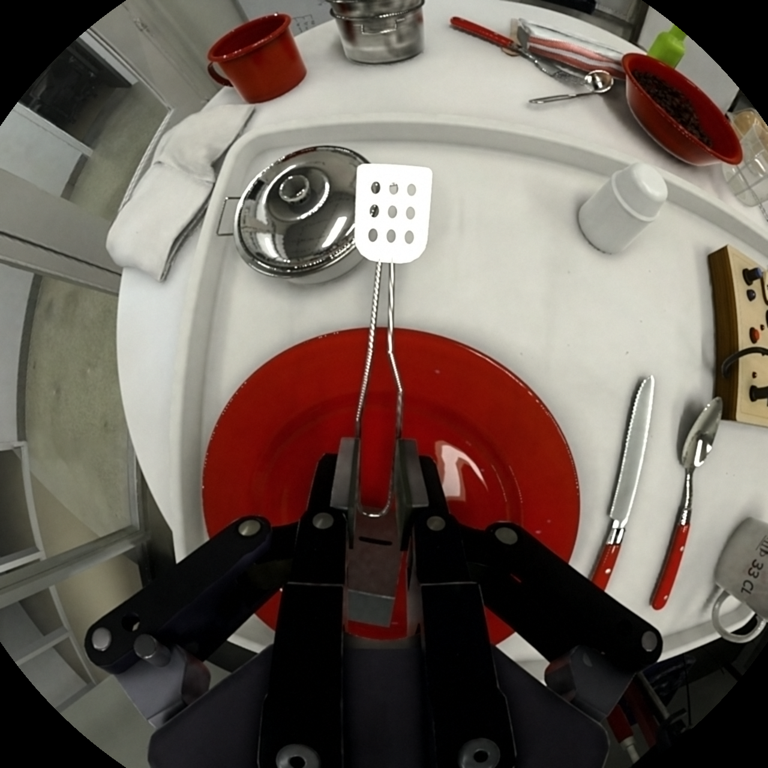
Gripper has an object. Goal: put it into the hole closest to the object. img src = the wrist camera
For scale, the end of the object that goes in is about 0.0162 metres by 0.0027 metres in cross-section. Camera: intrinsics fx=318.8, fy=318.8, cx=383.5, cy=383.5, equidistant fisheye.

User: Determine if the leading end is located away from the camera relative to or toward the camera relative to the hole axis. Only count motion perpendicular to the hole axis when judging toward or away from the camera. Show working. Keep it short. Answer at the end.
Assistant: Leading end at [372, 516], hole at [375, 541]
Gap along the axis ≈ 23.1 mm
Pushed straight in, it lands at [369, 552]
Its miss has a component of 11.6 px toward the camera
Scale that way ≈ 1.43 px/mm
Offset = 11.6 / 1.43 = 8.1 mm
So: Toward

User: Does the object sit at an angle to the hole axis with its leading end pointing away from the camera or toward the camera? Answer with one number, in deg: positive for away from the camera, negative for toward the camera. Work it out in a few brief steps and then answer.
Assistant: If it were straight, the object would be seen about 50° from end-on
It's seen about 51° from end-on
Its tail end leans 51 - 50 = 1° away from the camera, so its leading end points toward the camera
So: -1

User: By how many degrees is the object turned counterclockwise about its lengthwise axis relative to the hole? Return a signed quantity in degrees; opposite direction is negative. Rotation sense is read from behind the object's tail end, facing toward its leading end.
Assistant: +10

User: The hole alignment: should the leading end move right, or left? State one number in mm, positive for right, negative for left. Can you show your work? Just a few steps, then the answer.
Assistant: Leading end at [372, 516], hole at [375, 541]
Gap along the axis ≈ 23.1 mm
Pushed straight in, it lands at [369, 552]
Its miss has a component of 4.5 px left
Scale that way ≈ 2.09 px/mm
Offset = 4.5 / 2.09 = 2.2 mm
So: +2.2
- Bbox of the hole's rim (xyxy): [358, 536, 392, 545]
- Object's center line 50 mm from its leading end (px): [380, 408]
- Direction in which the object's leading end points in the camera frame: [-0.07, 0.96, 0.26]
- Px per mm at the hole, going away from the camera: 1.4
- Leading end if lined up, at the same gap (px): [378, 505]
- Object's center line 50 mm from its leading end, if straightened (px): [381, 409]
